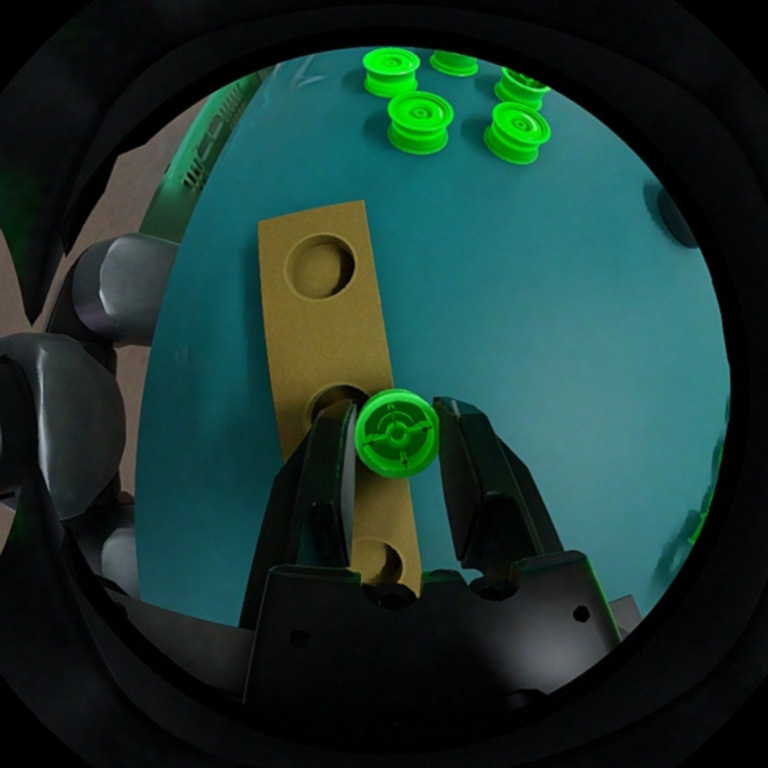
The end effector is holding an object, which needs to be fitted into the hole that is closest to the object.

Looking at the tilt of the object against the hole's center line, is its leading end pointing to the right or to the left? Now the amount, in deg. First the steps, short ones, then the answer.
Leading end at [395, 426]
10 mm back along its center line: [397, 432]
If it were straight, that would be at [396, 430]
The difference has a component of 0.6 px to the right
At about 3.18 px/mm, that's 0.6 / 3.18 = 0.2 mm
Its rear end leans asin(0.2 / 10) = 1° that way, so its leading end points to the left
So: 1° left
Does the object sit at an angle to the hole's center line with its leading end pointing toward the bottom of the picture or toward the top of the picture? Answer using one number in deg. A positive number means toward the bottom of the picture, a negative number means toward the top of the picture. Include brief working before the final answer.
Leading end at [395, 426]
10 mm back along its center line: [397, 432]
If it were straight, that would be at [396, 430]
The difference has a component of 2.6 px toward the bottom of the picture
At about 3.15 px/mm, that's 2.6 / 3.15 = 0.8 mm
Its rear end leans asin(0.8 / 10) = 5° that way, so its leading end points toward the top of the picture
So: -5
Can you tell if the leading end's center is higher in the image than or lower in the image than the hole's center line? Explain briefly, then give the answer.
Leading end at [395, 426], hole at [341, 422]
Gap along the axis ≈ 5.6 mm
Pushed straight in, it lands at [395, 425]
Its miss has a component of 3.0 px toward the bottom of the picture
Scale that way ≈ 2.75 px/mm
Offset = 3.0 / 2.75 = 1.1 mm
So: lower
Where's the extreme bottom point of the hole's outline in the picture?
[342, 458]
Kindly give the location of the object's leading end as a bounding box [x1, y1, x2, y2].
[357, 389, 433, 463]
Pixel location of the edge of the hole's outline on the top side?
[341, 384]
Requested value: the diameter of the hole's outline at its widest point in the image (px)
75
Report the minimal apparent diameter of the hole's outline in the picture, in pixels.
73
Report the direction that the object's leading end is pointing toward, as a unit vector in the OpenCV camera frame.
[-0.02, -0.06, 1.00]
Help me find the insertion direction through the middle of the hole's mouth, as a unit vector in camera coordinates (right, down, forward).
[0.00, 0.02, 1.00]
